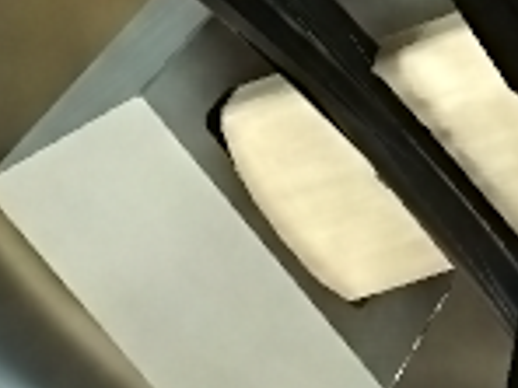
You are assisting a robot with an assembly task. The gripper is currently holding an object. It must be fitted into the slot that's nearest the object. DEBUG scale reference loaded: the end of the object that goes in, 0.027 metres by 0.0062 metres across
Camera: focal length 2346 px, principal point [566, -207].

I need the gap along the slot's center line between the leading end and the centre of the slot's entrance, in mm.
0.6 mm
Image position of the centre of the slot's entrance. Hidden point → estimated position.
[295, 198]
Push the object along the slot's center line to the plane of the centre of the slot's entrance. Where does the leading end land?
[267, 204]
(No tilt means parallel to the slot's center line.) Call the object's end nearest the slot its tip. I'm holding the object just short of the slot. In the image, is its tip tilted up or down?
Up
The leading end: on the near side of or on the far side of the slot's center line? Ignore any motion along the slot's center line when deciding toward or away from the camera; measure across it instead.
near side
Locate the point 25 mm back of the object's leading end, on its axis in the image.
[445, 139]
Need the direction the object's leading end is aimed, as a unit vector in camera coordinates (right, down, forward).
[-0.80, 0.35, 0.48]
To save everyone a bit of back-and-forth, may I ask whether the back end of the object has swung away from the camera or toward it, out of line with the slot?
Away
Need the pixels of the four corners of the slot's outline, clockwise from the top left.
[232, 82], [386, 271], [358, 315], [199, 122]
